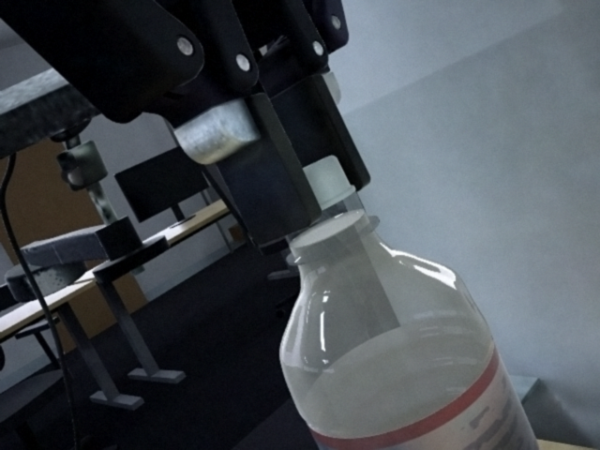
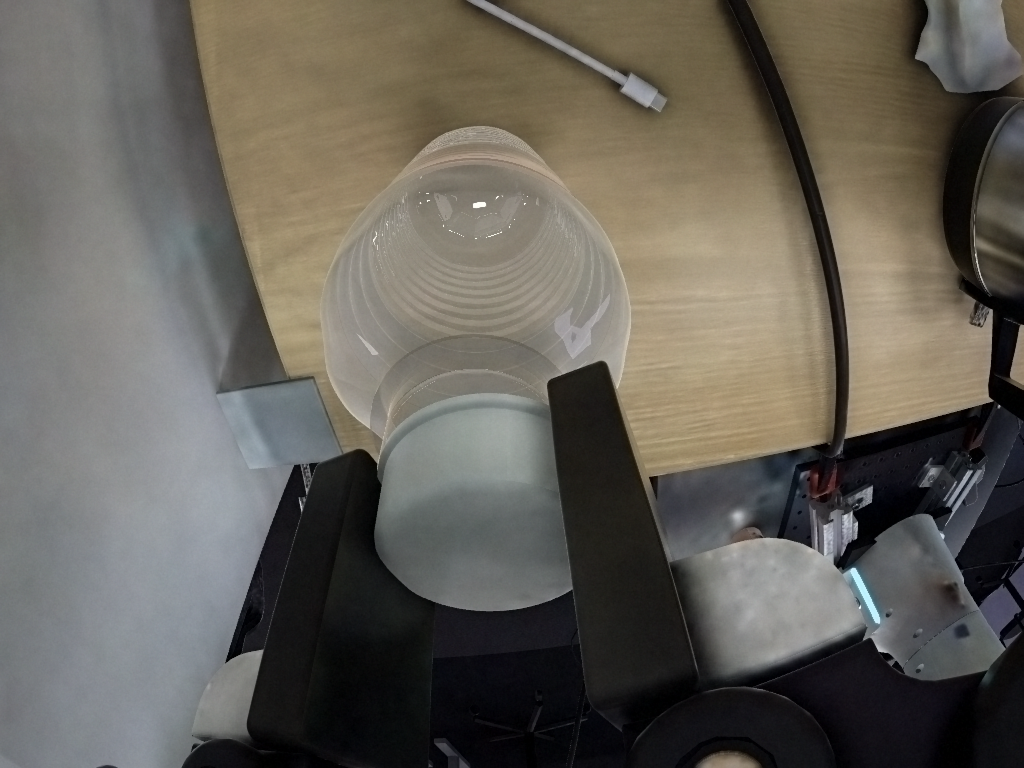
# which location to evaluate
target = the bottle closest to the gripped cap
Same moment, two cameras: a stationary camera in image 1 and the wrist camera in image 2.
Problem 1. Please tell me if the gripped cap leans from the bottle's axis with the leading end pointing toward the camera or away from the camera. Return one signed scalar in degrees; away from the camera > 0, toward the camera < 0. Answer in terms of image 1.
-4
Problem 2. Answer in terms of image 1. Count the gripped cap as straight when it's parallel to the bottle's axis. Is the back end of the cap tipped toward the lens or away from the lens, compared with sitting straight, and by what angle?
Away from the lens, 4°
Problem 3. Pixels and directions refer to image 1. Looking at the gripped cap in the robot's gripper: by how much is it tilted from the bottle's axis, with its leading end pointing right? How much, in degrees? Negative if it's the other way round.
0
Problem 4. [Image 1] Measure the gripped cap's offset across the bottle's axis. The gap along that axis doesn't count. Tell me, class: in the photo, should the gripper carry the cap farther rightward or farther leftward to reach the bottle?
It should carry it farther rightward.
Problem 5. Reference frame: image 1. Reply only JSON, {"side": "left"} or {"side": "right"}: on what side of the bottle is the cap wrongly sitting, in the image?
{"side": "left"}
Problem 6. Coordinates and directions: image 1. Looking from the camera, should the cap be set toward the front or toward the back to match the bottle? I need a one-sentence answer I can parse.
It should be set toward the back.
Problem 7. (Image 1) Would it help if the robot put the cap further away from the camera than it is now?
Yes
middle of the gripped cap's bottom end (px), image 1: [312, 210]
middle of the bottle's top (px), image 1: [326, 228]
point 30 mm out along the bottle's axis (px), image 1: [283, 136]
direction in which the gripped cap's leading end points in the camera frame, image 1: [0.43, 0.90, 0.10]
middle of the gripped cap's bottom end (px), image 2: [489, 481]
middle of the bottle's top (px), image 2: [475, 447]
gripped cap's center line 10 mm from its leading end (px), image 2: [489, 543]
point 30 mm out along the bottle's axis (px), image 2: [476, 638]
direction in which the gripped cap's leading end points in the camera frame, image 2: [-0.03, -0.58, 0.81]
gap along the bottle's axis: 6.9 mm
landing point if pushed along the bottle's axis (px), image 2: [488, 447]
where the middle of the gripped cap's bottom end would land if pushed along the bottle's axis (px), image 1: [321, 230]
